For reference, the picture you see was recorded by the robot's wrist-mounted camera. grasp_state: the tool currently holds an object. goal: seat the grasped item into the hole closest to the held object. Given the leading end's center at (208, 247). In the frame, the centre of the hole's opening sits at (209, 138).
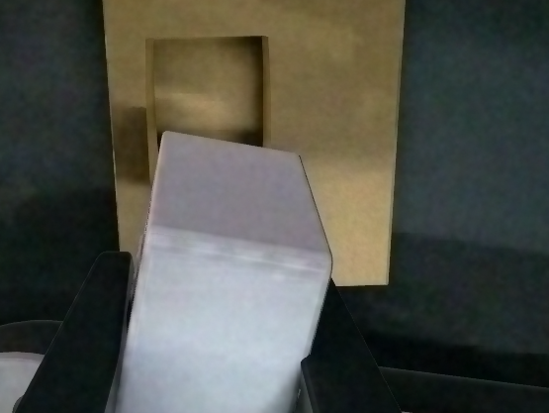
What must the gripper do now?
Twist the object 12.2° counterclockwise, as seen from its back end. Move the object 9.0 mm to the near side. Then guide it straight in.
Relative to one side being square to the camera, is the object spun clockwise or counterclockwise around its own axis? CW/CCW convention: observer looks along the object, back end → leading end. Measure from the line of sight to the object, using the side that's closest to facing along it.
clockwise
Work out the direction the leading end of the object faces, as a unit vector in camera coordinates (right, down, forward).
[-0.05, -0.28, 0.96]
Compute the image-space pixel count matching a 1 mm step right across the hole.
5.7
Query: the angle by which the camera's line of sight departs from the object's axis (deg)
30.0
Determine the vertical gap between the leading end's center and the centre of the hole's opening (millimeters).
21.2
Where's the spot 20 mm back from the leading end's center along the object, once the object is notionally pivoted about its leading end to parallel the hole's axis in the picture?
(208, 332)
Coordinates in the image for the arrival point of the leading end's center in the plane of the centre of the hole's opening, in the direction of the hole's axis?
(208, 184)
